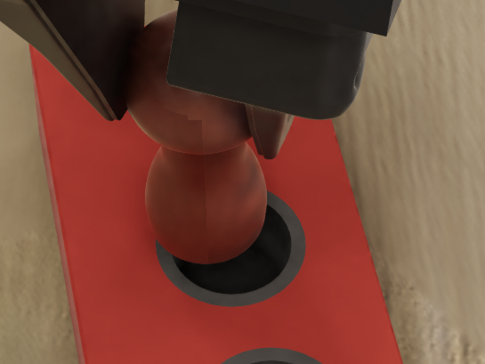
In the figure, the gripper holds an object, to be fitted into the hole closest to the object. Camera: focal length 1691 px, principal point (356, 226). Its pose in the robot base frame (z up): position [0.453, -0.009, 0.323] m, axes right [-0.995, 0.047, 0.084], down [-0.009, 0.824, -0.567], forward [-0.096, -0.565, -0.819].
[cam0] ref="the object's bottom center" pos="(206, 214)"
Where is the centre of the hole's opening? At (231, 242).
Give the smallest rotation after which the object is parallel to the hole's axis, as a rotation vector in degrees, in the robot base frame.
[6, -2, 0]
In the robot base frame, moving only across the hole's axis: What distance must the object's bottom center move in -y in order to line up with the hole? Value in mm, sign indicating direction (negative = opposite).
-1.4
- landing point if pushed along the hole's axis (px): (206, 237)
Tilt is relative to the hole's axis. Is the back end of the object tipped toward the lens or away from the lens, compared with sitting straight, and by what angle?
Toward the lens, 6°
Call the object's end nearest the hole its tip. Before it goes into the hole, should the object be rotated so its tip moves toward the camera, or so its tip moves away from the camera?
It should be rotated so its tip moves toward the camera.
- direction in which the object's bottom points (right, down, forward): [-0.05, 0.48, 0.87]
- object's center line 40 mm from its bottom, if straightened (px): (209, 89)
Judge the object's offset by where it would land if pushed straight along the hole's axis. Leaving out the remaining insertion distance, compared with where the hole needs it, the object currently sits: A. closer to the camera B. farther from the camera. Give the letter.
B
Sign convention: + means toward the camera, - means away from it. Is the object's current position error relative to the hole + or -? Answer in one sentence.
The error is -.
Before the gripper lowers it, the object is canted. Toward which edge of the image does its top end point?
Left
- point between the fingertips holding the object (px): (203, 126)
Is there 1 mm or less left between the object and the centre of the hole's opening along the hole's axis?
no
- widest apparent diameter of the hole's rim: 121 px
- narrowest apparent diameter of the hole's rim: 100 px
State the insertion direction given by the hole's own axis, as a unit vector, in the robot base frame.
[0.00, 0.00, -1.00]
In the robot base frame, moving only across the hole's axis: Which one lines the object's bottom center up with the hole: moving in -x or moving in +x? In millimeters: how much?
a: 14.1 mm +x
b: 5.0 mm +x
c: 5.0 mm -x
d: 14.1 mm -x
c
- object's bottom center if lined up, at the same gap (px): (231, 220)
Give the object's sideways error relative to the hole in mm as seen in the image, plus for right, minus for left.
-5.1 mm
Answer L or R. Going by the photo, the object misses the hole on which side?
L
